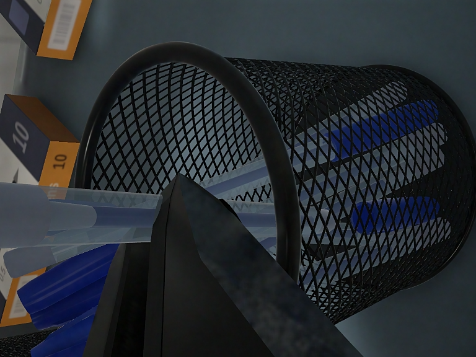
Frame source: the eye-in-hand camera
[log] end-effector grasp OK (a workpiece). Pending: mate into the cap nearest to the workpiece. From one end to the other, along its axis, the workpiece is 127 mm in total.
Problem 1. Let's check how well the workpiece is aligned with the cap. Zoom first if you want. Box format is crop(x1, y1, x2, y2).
crop(250, 130, 410, 290)
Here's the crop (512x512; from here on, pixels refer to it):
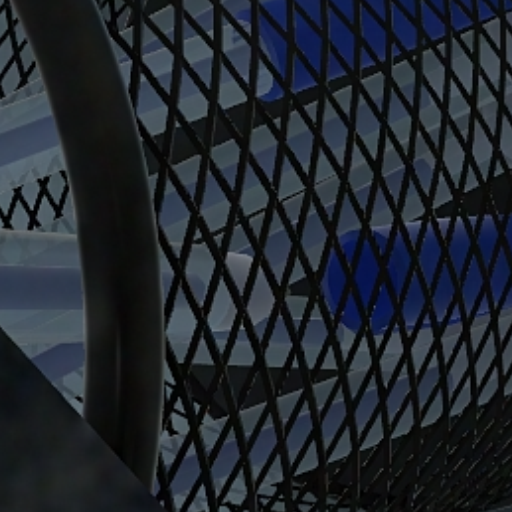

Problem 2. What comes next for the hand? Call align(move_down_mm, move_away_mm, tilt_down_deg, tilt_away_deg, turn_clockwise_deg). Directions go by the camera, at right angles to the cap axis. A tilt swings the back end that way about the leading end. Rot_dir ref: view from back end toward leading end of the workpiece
align(-0.1, -6.4, 3, 19, 0)
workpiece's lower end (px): [287, 292]
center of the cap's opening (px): [362, 280]
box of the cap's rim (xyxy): [327, 239, 398, 321]
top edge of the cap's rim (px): [355, 239]
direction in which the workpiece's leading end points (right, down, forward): [0.48, 0.07, 0.88]
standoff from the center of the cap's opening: 2.8 mm
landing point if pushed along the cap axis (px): [306, 289]
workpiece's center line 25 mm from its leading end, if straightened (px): [106, 319]
